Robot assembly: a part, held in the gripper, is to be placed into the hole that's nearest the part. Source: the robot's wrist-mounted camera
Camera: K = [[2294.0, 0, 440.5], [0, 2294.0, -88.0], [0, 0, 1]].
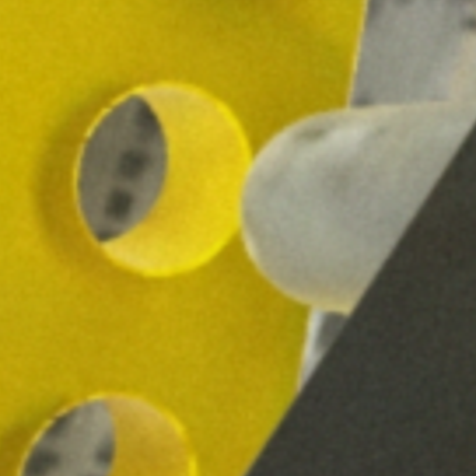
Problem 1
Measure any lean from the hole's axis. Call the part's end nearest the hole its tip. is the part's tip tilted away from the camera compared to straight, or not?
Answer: no

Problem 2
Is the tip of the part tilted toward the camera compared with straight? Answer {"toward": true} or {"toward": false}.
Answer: {"toward": true}

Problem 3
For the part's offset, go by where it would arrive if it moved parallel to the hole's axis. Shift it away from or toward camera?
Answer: Toward

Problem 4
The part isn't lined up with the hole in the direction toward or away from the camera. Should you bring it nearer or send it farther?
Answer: Nearer

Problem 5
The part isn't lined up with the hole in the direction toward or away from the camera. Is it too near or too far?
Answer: Too far

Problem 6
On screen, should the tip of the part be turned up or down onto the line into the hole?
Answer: up

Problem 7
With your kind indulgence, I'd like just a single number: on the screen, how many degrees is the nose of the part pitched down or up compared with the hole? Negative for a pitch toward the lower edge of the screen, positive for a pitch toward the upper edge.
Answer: -6°
